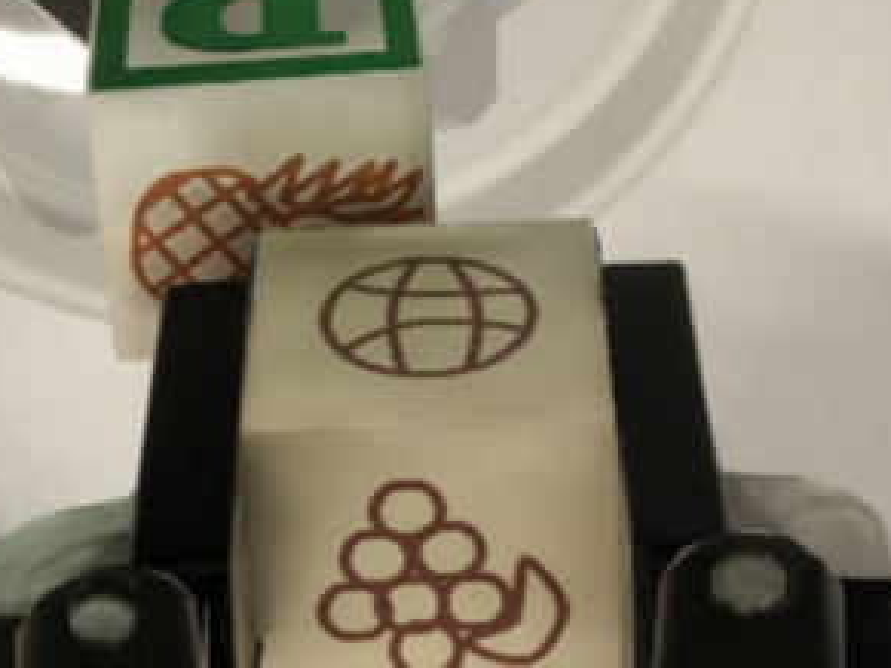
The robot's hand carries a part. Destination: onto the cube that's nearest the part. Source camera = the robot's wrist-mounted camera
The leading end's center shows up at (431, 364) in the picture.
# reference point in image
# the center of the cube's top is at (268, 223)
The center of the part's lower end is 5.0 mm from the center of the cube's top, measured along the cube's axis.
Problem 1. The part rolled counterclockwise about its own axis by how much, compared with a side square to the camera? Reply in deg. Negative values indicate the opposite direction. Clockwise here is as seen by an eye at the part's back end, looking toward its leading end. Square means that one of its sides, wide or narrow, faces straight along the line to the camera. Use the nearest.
0.9

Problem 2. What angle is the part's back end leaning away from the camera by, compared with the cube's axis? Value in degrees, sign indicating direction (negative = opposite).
-5.4

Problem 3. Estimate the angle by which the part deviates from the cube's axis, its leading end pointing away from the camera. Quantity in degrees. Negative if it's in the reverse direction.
5.4

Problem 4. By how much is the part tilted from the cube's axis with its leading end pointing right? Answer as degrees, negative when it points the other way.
3.4

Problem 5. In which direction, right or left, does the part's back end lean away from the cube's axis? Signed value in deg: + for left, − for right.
3.4

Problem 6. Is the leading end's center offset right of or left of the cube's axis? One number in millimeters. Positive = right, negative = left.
13.4

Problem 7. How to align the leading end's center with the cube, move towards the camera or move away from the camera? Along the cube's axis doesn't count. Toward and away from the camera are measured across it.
Towards

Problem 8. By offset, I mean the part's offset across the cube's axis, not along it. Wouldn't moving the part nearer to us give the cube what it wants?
Yes
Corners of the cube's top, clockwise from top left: (79, 92), (431, 67), (443, 343), (115, 369)
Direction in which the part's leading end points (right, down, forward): [-0.02, -0.40, 0.92]
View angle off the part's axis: 34.2°
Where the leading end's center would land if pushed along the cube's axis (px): (427, 328)
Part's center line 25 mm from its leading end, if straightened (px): (456, 566)
